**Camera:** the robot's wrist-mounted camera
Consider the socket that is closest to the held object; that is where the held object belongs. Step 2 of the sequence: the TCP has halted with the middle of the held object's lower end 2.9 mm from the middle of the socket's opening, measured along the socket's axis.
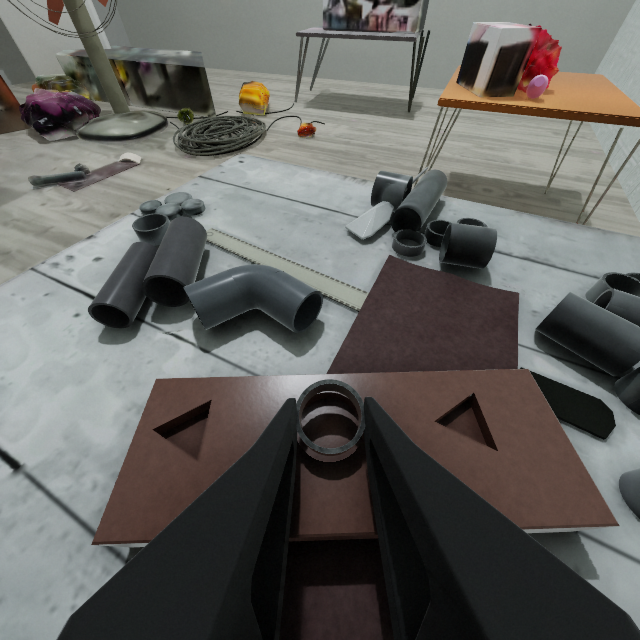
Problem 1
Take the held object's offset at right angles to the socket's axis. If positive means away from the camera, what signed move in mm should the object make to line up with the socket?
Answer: -1.0 mm

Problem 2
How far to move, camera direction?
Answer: 1.0 mm toward the camera.

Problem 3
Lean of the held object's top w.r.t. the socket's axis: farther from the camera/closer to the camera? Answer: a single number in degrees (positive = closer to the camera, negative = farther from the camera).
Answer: 11
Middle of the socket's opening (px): [329, 424]
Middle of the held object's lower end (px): [329, 419]
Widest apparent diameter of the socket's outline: 70 px
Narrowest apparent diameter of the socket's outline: 69 px
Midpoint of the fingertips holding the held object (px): [330, 409]
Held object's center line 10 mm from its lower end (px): [330, 414]
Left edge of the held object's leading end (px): [297, 416]
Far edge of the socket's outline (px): [331, 392]
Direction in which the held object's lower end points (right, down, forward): [0.02, 0.49, 0.87]
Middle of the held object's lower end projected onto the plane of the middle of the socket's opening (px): [329, 422]
